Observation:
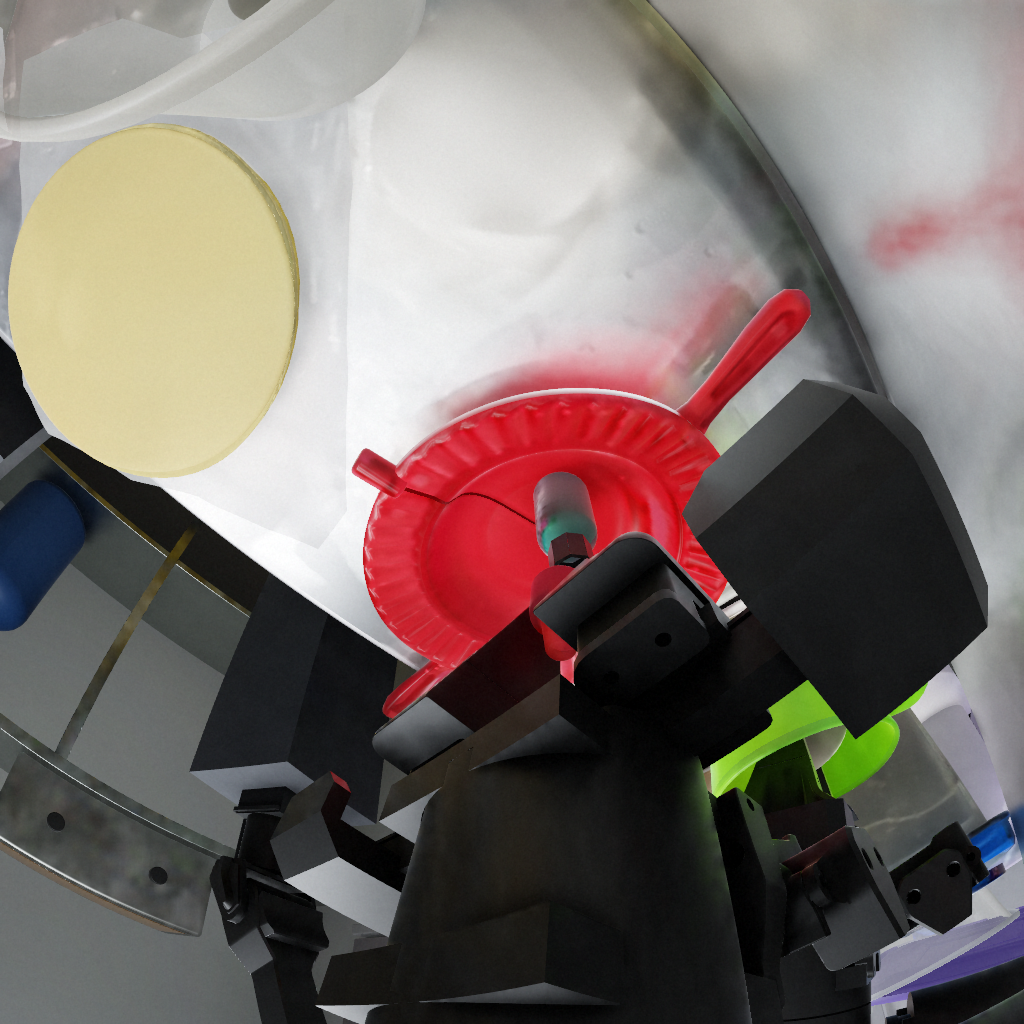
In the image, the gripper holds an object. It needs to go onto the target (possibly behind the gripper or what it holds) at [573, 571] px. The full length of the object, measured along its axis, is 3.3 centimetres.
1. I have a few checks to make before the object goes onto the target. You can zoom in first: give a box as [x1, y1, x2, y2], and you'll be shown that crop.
[470, 480, 680, 690]
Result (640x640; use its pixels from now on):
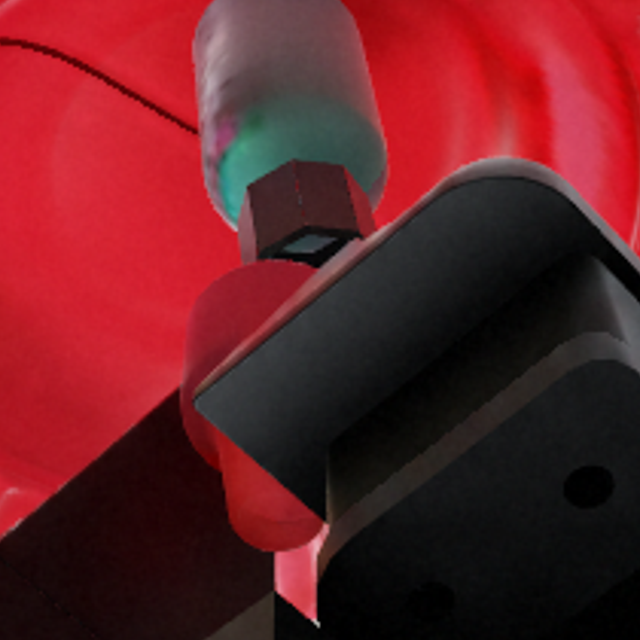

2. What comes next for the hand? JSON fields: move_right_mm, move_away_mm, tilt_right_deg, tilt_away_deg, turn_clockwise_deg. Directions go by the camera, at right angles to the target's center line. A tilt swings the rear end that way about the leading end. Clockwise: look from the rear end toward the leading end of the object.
{"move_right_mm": 5.5, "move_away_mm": 1.4, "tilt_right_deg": 3, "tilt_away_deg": 11, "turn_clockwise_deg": 0}
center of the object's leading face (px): [279, 334]
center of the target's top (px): [316, 280]
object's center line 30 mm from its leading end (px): [286, 495]
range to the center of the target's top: 19.2 cm
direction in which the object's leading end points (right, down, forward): [0.06, -0.40, 0.91]
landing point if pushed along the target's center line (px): [270, 280]
